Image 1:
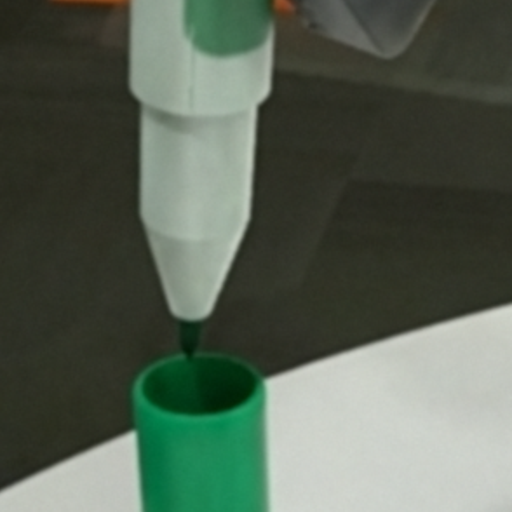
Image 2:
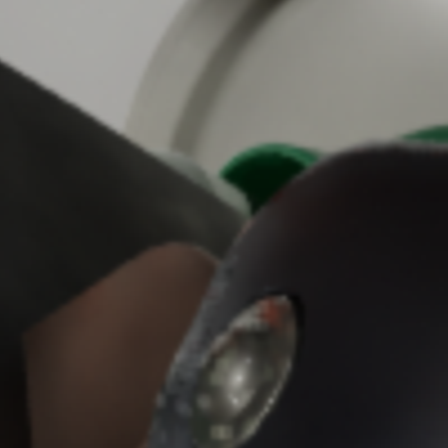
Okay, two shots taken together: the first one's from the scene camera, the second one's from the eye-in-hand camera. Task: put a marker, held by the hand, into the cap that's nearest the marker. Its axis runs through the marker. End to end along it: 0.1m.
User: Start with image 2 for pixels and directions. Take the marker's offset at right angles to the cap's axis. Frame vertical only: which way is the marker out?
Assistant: Toward the top

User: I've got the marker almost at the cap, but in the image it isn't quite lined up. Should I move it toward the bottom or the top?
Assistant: bottom

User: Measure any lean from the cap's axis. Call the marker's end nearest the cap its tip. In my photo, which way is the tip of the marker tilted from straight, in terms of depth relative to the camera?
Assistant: Toward the camera

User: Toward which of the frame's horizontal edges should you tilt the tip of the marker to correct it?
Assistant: Toward the bottom edge

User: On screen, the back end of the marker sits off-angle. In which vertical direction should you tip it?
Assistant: Up
